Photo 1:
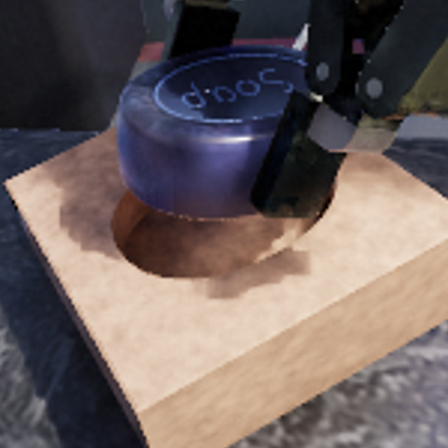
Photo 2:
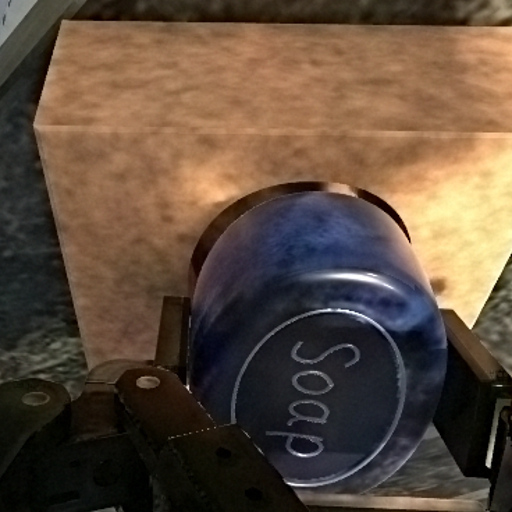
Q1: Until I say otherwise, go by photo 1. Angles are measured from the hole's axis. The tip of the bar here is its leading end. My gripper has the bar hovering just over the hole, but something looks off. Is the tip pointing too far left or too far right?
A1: Too far left.
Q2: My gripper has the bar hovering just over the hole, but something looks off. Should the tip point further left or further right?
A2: Further right.
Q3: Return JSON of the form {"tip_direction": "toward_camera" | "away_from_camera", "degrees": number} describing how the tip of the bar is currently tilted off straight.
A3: {"tip_direction": "toward_camera", "degrees": 6}
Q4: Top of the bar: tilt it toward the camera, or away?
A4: Toward
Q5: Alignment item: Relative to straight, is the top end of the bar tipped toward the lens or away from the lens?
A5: The top end is tipped 6° away from the lens.
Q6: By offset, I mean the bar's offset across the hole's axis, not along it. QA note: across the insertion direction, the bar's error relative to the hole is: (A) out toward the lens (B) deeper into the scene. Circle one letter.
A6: B
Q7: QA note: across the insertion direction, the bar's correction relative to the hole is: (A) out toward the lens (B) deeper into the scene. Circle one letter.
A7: A
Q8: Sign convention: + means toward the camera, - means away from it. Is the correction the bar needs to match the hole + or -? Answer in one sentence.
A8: The correction is +.
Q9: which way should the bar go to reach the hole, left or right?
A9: left
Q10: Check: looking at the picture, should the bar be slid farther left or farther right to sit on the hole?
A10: Farther left
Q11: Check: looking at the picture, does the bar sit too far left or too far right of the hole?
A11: Too far right
